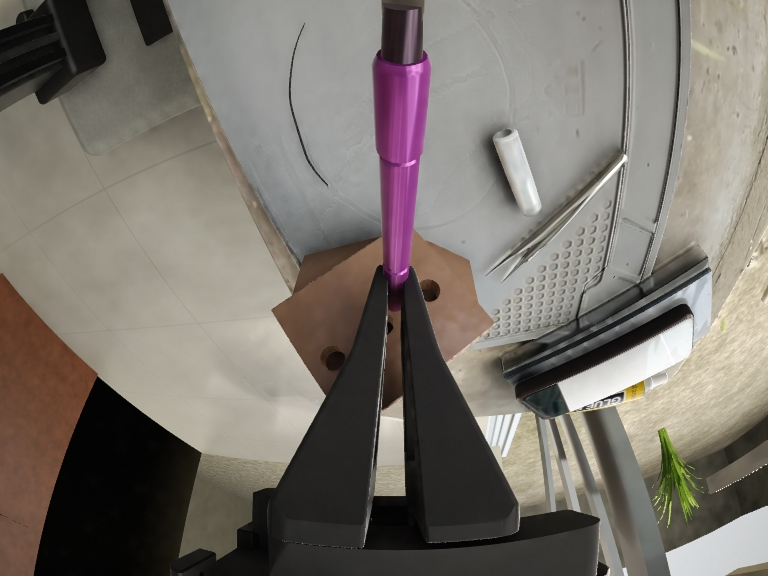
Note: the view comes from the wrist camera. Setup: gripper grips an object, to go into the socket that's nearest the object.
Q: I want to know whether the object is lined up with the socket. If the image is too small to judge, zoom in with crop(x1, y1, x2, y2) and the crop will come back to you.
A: crop(340, 270, 440, 370)
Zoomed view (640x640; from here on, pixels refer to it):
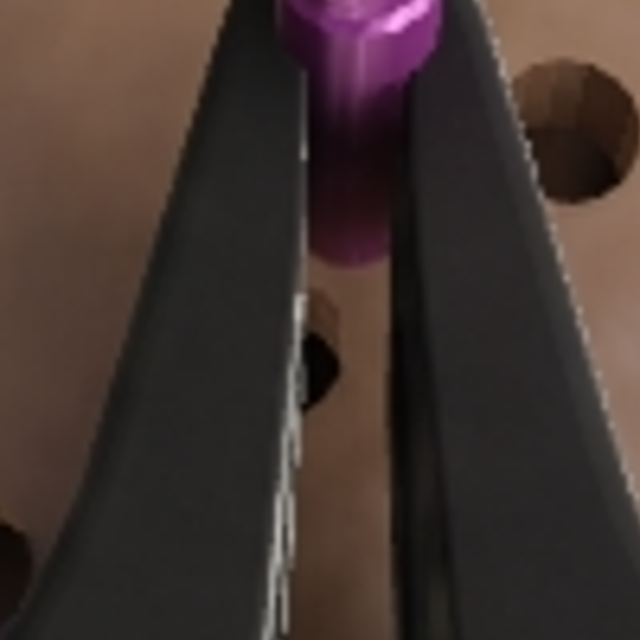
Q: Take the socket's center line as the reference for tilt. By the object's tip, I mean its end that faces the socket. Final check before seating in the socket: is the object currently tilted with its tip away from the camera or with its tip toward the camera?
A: It is tilted with its tip 3° toward the camera.
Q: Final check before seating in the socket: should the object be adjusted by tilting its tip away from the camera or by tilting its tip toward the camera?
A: It should be adjusted by tilting its tip 3° away from the camera.
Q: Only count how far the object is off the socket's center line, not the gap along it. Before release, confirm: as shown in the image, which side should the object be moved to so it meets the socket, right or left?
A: Left
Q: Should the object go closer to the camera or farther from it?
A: Closer
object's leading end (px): (350, 222)
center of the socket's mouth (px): (266, 344)
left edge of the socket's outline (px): (186, 349)
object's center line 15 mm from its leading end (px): (354, 113)
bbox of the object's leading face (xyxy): [288, 165, 412, 280]
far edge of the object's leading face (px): (346, 164)
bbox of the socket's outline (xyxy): [186, 267, 347, 422]
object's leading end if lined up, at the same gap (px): (259, 292)
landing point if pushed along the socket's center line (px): (350, 279)
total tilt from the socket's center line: 3 degrees
